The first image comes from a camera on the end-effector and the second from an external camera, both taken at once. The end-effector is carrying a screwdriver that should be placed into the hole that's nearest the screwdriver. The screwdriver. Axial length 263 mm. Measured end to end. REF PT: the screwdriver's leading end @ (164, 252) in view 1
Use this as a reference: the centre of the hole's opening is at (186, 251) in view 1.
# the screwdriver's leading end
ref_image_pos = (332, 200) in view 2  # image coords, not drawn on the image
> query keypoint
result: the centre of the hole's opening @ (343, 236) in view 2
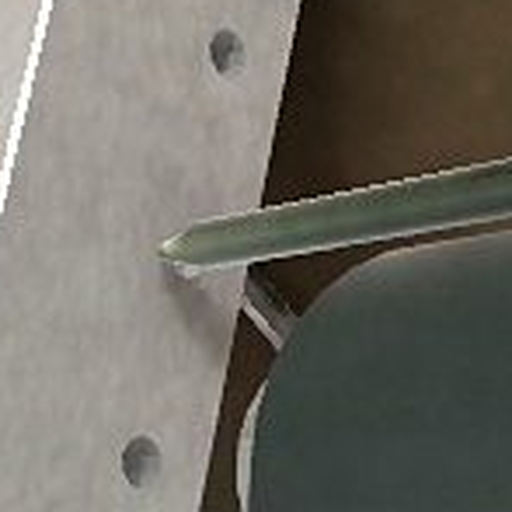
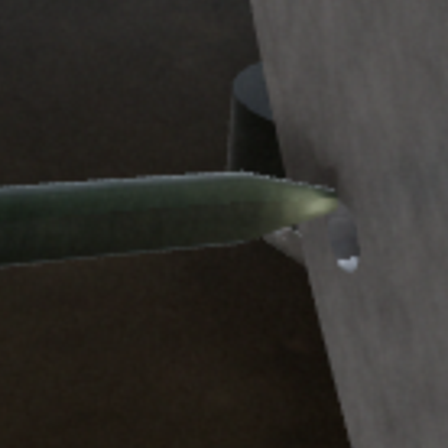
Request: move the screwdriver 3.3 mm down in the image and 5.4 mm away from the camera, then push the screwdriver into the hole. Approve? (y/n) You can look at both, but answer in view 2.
No. Swing the screwdriver's tail end 6° down in the image and 8° away from the camera, pivoting on its leading end. Then make that move, and push it straight in.
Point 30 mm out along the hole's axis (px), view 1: (360, 218)
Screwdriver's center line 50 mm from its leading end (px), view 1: (419, 205)
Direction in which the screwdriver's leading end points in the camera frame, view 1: [-0.65, 0.09, 0.76]
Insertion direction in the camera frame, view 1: [-0.76, 0.12, 0.64]
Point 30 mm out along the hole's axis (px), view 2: (26, 305)
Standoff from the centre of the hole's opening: 2.8 mm
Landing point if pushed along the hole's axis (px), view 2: (360, 195)
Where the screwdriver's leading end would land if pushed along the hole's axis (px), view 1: (149, 255)
